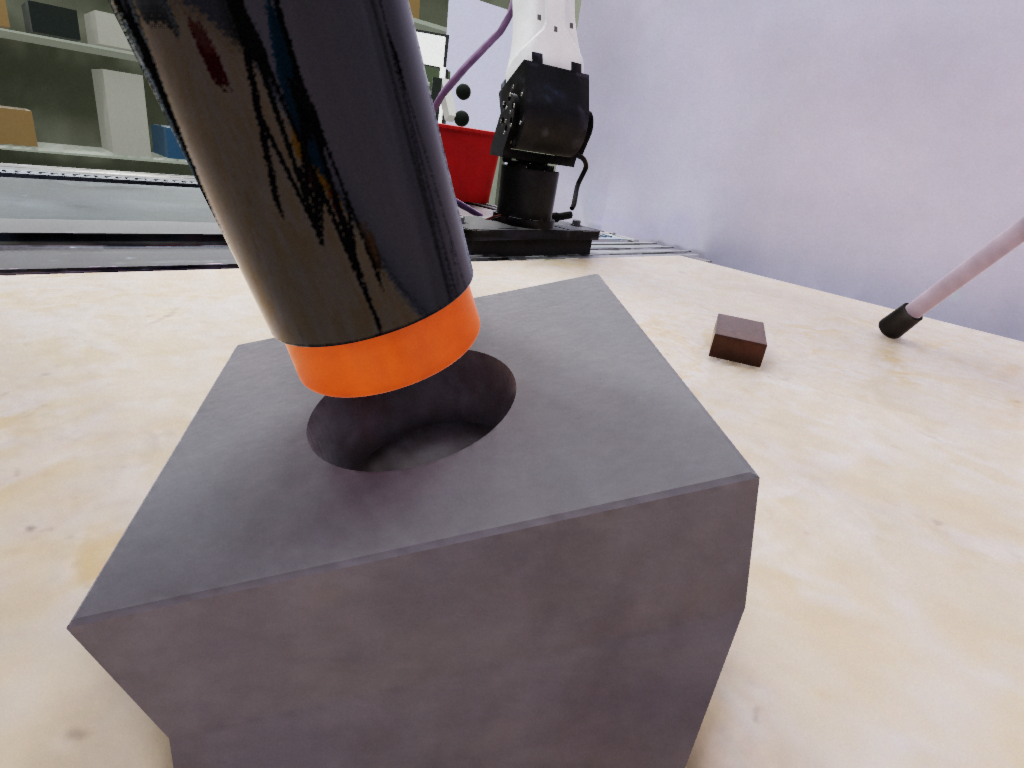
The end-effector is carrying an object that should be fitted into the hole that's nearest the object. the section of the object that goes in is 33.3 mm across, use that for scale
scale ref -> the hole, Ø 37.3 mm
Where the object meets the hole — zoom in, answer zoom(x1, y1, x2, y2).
zoom(200, 0, 760, 560)
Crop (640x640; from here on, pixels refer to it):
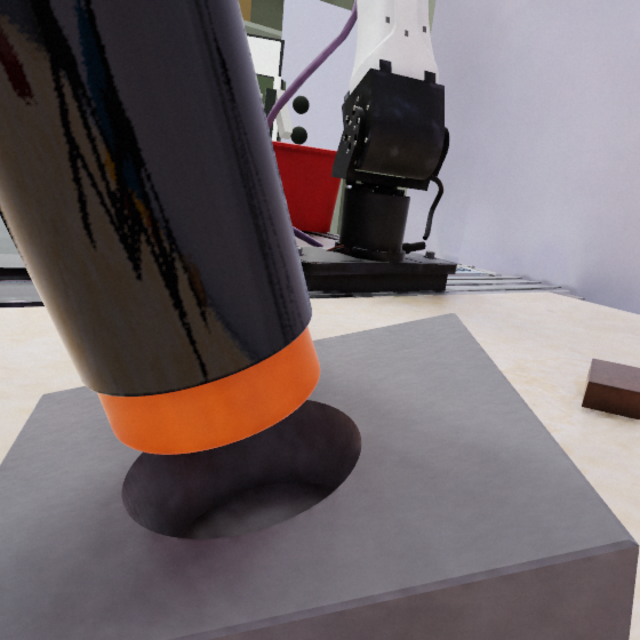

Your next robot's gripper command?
Swing the object's tail end 3 degrees right, pivoting on its leading end. Shift the object 1.6 mm towards the camera. Then guide it straight in.
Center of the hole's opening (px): (242, 458)
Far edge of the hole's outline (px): (227, 406)
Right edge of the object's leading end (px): (319, 367)
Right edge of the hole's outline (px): (356, 424)
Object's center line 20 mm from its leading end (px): (173, 268)
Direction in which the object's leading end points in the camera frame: [0.20, 0.83, 0.51]
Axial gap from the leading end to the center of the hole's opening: 10.0 mm
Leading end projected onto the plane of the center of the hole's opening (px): (236, 454)
